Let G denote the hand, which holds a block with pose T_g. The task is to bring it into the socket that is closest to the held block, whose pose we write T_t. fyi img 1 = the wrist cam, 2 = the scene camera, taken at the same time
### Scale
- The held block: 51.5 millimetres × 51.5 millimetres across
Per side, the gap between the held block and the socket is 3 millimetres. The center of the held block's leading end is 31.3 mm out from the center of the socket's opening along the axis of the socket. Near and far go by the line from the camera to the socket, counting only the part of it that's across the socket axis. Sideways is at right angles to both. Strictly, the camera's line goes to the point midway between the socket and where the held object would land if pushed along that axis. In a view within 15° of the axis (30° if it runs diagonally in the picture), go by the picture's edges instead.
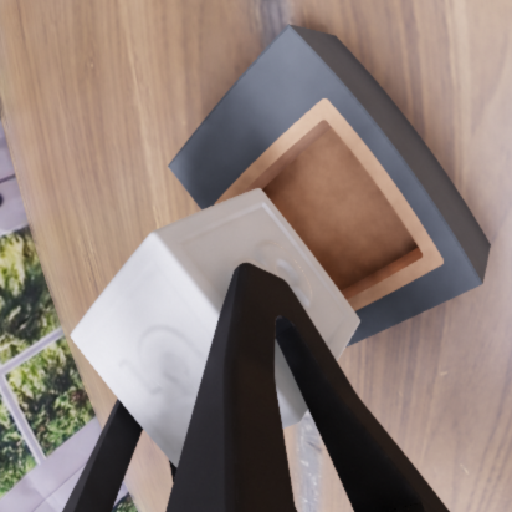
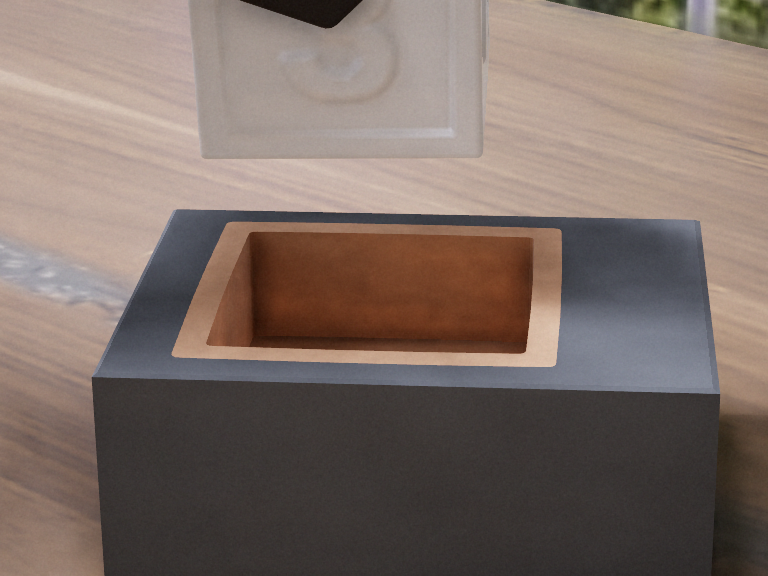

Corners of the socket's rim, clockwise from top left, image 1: (226, 207), (324, 116), (425, 256), (309, 320)
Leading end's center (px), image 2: (351, 104)
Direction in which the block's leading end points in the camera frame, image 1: [0.49, -0.48, 0.73]
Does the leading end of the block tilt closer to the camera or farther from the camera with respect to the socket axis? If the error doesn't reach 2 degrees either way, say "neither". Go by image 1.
Farther
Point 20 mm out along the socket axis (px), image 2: (377, 188)
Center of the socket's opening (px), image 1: (317, 227)
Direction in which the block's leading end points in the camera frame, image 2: [0.03, 0.88, 0.48]
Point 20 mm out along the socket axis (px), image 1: (292, 244)
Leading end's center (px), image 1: (257, 292)
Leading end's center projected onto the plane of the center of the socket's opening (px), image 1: (300, 259)
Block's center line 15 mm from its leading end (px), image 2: (348, 30)
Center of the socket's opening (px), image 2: (378, 288)
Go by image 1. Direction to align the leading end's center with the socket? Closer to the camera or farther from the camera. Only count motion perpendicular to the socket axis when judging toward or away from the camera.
Closer
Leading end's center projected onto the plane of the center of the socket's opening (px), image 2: (354, 258)
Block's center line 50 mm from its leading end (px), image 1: (166, 370)
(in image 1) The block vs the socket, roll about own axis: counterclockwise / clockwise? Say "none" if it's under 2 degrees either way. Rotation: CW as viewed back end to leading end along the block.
none
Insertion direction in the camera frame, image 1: [0.57, -0.51, 0.65]
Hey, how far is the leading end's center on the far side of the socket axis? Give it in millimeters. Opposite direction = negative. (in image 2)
15.5
